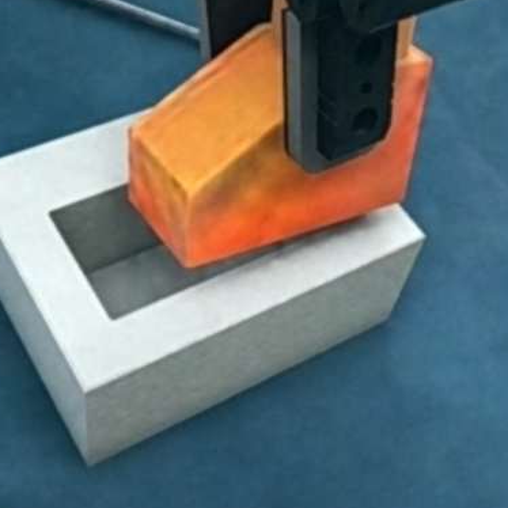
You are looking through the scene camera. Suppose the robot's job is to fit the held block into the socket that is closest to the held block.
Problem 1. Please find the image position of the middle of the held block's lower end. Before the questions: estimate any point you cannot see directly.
(268, 199)

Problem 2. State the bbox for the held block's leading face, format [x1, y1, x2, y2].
[127, 142, 404, 268]

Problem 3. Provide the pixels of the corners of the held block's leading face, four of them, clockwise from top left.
(127, 197), (335, 142), (404, 201), (185, 268)

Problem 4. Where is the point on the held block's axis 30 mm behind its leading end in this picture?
(279, 90)

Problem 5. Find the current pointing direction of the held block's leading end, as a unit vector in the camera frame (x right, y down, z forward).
[-0.07, 0.79, 0.61]

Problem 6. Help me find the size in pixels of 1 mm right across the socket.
4.0

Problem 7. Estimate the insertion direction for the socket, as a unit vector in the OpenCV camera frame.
[-0.13, 0.59, 0.80]

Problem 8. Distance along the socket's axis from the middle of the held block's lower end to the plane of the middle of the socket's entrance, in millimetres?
9 mm

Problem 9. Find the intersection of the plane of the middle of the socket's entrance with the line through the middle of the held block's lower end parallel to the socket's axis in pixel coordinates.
(263, 220)

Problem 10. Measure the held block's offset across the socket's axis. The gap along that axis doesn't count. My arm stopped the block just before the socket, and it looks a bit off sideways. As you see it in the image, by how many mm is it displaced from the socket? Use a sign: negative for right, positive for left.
-16 mm

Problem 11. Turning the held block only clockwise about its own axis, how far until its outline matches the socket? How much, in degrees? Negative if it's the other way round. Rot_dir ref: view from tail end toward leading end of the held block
-2

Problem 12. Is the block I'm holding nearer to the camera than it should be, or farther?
It's farther than it should be.

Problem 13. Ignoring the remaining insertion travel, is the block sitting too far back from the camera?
Yes.

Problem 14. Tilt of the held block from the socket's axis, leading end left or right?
Right

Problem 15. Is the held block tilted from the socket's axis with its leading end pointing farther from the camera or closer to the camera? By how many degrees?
Closer, 15°

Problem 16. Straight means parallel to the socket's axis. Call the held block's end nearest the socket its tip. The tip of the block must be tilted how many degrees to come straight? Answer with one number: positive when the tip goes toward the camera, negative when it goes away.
-15°
